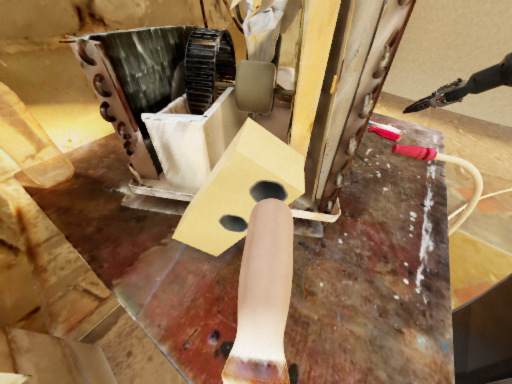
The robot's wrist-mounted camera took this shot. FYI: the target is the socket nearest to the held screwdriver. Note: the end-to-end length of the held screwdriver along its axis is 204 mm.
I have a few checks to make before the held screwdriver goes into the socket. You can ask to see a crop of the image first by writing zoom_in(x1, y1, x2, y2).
zoom_in(160, 74, 470, 384)
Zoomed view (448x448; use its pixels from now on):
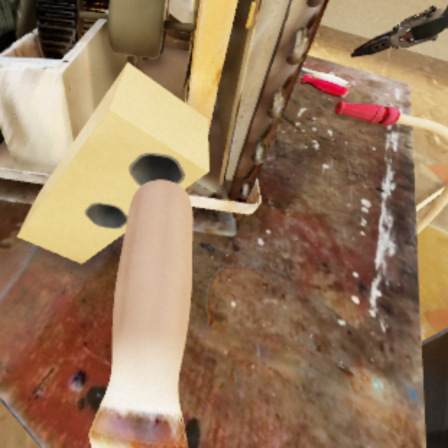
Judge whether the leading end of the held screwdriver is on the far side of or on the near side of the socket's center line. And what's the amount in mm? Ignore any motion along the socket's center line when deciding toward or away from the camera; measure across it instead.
20.0 mm to the near side
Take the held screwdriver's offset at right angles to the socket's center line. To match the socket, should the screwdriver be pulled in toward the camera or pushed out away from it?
Pushed out
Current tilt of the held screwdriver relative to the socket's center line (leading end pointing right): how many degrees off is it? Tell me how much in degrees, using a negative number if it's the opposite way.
-1
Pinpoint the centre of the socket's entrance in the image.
(156, 173)
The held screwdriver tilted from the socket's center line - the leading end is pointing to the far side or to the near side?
Near side
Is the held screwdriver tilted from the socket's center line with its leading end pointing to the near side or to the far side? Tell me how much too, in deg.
6 deg to the near side
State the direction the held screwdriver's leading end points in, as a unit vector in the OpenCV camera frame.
[0.13, -0.78, 0.62]
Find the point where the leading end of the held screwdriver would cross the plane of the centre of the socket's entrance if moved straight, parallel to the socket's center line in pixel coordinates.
(167, 151)
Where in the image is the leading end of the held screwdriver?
(162, 189)
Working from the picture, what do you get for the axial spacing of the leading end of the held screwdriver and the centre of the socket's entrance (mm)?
30.8
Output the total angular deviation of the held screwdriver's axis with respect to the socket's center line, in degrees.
6
